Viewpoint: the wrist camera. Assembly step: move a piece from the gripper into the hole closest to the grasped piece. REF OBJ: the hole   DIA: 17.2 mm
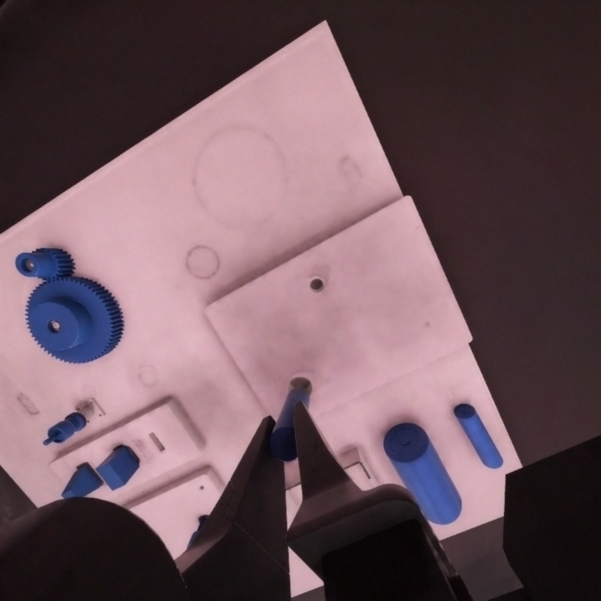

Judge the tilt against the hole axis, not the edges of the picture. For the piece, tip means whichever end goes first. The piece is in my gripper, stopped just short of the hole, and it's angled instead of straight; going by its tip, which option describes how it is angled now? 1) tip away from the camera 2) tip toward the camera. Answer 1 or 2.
1
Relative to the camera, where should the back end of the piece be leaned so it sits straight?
Away from the camera
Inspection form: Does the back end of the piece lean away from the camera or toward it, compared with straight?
The back end leans 10° toward the camera.
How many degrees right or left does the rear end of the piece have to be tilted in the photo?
5° right.
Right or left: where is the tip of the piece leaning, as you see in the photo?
right
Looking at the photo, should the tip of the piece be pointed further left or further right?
It should be pointed further left.
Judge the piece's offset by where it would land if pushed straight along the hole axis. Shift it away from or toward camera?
Toward
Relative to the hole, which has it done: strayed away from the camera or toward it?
away
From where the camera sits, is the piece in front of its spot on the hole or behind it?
behind
